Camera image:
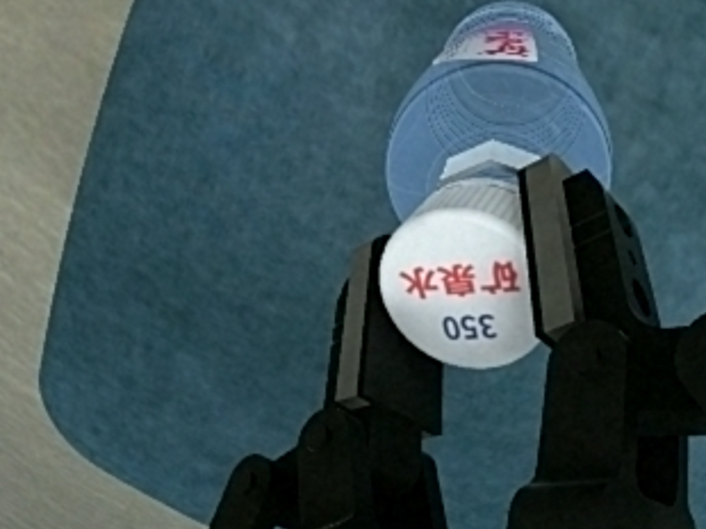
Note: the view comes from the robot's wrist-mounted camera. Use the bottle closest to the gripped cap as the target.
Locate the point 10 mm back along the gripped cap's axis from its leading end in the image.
[472, 278]

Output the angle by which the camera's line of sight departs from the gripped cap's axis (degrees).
29

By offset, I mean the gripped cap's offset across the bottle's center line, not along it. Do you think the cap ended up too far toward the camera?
No

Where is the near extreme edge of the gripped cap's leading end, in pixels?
[496, 178]

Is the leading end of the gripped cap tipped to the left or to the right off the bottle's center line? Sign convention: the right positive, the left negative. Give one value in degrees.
13

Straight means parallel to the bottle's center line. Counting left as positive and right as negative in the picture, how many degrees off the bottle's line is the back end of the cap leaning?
13°

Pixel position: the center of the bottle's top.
[492, 223]

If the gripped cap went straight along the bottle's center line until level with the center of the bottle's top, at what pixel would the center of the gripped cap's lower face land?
[489, 243]

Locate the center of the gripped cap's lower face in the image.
[487, 256]

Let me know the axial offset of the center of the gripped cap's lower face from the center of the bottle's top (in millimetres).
6
